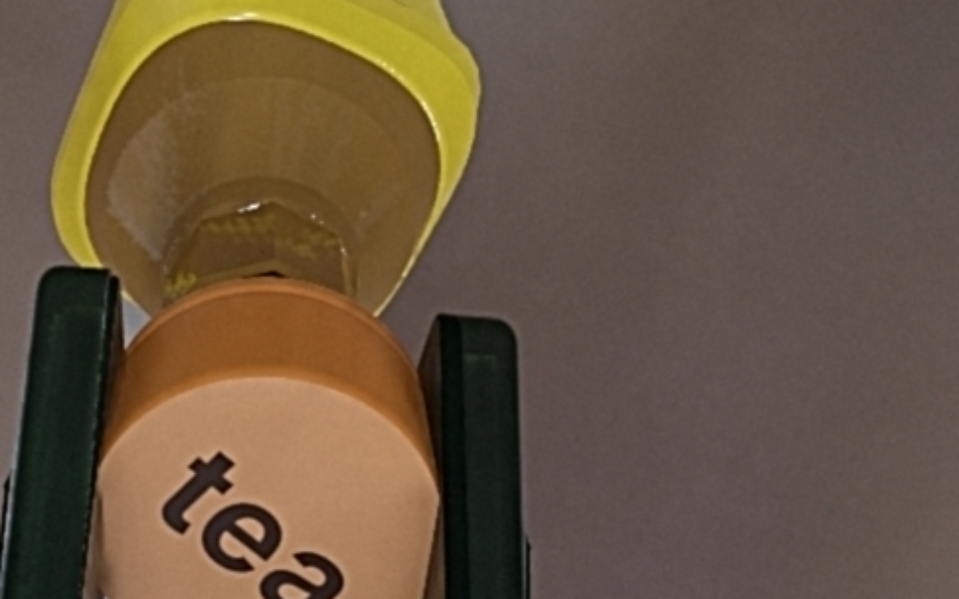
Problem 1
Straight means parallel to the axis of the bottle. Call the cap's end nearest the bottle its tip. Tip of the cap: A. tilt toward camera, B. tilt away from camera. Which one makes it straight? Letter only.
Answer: A

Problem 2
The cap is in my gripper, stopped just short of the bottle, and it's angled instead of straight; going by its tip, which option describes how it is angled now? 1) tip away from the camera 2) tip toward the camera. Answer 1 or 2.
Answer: 1

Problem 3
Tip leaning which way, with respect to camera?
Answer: Away from the camera.

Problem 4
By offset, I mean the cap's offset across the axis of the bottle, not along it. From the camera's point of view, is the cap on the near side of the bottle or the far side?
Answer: The near side.

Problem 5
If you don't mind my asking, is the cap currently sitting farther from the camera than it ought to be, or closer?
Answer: closer
